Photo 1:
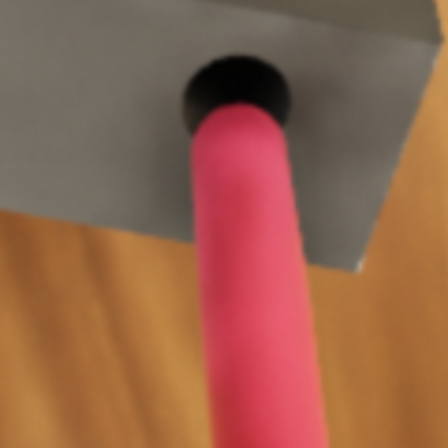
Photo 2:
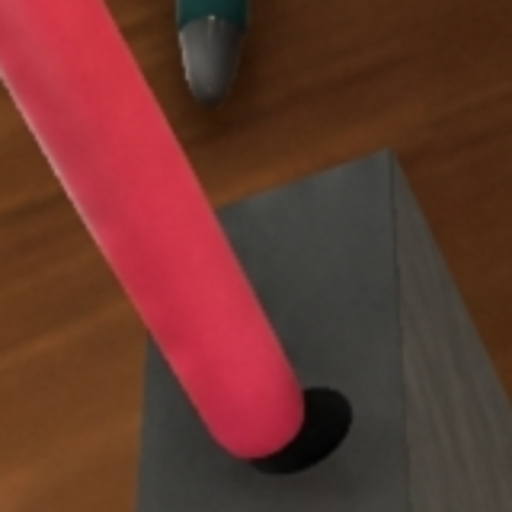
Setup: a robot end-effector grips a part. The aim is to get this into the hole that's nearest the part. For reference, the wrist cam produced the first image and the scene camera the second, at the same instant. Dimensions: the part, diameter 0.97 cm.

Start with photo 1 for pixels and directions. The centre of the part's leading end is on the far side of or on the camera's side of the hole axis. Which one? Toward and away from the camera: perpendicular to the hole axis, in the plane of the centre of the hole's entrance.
far side

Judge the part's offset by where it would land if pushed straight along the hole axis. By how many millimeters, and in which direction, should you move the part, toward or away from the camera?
2.4 mm toward the camera
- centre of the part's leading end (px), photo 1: (236, 134)
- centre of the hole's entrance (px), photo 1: (235, 104)
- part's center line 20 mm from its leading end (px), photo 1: (248, 249)
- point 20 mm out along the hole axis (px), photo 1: (246, 222)
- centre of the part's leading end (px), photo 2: (268, 433)
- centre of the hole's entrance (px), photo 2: (298, 430)
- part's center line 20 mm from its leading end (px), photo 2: (177, 268)
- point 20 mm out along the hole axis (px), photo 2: (205, 267)
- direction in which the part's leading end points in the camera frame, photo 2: [0.39, 0.63, 0.67]
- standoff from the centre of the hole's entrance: 1.3 mm
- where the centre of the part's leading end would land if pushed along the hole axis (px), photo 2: (274, 443)
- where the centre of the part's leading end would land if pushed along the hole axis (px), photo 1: (235, 127)
